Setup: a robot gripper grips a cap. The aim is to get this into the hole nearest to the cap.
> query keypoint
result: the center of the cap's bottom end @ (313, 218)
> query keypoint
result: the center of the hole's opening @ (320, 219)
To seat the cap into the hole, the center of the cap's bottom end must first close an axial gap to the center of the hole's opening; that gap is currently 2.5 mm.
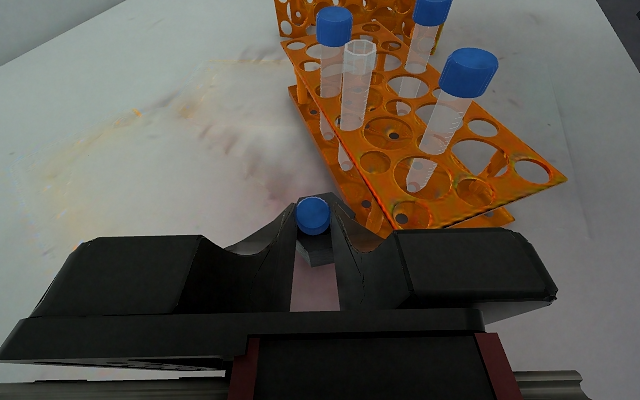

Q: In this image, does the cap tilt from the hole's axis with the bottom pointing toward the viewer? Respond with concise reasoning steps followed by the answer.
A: If it were straight, the cap would be seen about 29° from end-on
It's seen about 16° from end-on
Its top leans 29 - 16 = 13° toward the viewer, so its bottom points away from the viewer
Answer: No
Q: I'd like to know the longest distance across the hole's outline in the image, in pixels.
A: 35
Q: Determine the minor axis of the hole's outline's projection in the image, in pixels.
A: 31
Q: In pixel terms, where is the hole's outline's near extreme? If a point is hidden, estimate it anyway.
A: (322, 235)
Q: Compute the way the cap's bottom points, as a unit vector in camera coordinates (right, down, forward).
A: [0.01, 0.34, 0.94]
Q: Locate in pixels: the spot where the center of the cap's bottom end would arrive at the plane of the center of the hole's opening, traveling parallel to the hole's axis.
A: (313, 220)
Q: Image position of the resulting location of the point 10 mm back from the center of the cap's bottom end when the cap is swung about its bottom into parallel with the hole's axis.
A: (312, 210)
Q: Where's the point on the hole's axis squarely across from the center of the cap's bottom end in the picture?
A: (320, 217)
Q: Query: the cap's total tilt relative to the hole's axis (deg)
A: 13
